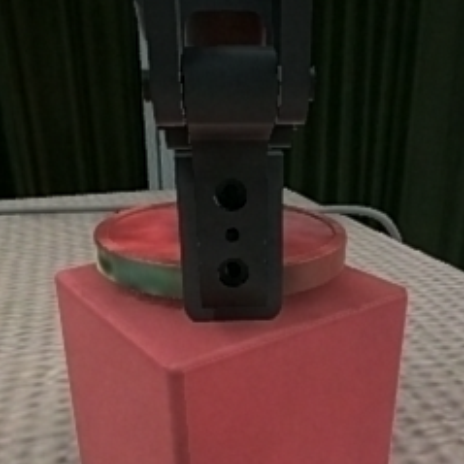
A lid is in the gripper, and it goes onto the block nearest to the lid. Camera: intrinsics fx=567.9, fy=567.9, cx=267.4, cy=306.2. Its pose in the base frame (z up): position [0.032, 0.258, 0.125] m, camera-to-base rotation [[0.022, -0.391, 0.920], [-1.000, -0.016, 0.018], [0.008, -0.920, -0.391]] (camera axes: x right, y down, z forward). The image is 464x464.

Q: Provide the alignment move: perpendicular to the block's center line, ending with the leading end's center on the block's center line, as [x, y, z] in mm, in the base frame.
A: [-12.7, -1.9, 0.0]

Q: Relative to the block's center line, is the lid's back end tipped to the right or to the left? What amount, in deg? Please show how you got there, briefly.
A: Leading end at (222, 254)
10 mm back along its center line: (222, 221)
If it were straight, that would be at (221, 221)
The difference has a component of 0.6 px to the right
At about 3.53 px/mm, that's 0.6 / 3.53 = 0.2 mm
Its back end leans asin(0.2 / 10) = 1° that way, so its leading end points to the left
Answer: Right, 1 degree

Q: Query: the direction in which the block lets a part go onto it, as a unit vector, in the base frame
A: [0.00, 0.00, -1.00]

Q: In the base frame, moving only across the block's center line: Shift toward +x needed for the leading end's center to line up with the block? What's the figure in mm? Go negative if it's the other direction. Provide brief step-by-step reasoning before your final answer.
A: Move to the right ≈ 0.6 mm, along [0.10, -0.99, 0.00]
Move away from the viewer ≈ -12.8 mm, along [0.99, 0.10, 0.00]
x: 0.6 × 0.1 + -12.8 × 0.99 = -12.6 mm
Answer: -12.6

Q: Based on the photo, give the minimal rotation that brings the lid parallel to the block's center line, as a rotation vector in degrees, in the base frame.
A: [-1, 0, 0]

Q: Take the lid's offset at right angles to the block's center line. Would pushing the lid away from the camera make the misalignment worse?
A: Yes

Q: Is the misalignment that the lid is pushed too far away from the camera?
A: Yes

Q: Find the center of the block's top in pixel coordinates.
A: (225, 277)

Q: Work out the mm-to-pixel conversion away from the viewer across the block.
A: 1.3

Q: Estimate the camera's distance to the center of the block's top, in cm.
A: 15.5 cm

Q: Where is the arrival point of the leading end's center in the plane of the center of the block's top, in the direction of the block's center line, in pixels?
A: (222, 262)
